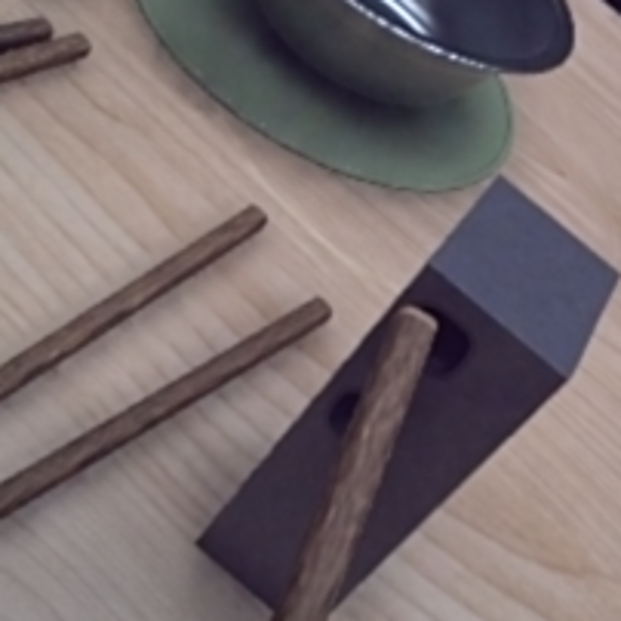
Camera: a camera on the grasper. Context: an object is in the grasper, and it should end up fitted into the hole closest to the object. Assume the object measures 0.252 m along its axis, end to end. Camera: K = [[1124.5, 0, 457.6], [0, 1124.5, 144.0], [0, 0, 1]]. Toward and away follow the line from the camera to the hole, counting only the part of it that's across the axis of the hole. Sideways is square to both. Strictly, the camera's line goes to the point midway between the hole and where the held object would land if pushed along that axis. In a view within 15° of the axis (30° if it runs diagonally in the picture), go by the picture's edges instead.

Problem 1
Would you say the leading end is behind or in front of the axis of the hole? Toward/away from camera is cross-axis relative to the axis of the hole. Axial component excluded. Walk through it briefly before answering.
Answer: Leading end at (414, 322), hole at (434, 340)
Gap along the axis ≈ 5.8 mm
Pushed straight in, it lands at (427, 305)
Its miss has a component of 23.9 px toward the viewer
Scale that way ≈ 4.47 px/mm
Offset = 23.9 / 4.47 = 5.3 mm
Answer: in front
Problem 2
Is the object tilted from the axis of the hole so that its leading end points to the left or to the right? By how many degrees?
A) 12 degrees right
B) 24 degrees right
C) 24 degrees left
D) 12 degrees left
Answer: D
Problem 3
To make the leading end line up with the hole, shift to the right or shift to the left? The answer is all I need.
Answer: right
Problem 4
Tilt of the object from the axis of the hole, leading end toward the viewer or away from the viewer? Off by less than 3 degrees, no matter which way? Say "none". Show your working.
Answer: If it were straight, the object would be seen about 39° from end-on
It's seen about 47° from end-on
Its rear end leans 47 - 39 = 8° away from the viewer, so its leading end points toward the viewer
Answer: toward
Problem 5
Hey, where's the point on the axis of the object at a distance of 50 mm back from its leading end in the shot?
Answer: (314, 576)
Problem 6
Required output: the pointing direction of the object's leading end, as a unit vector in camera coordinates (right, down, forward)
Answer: [0.24, -0.57, 0.79]
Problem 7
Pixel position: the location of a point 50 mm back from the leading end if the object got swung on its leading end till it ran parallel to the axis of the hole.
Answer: (269, 512)
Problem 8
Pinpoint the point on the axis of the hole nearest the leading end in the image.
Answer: (421, 358)
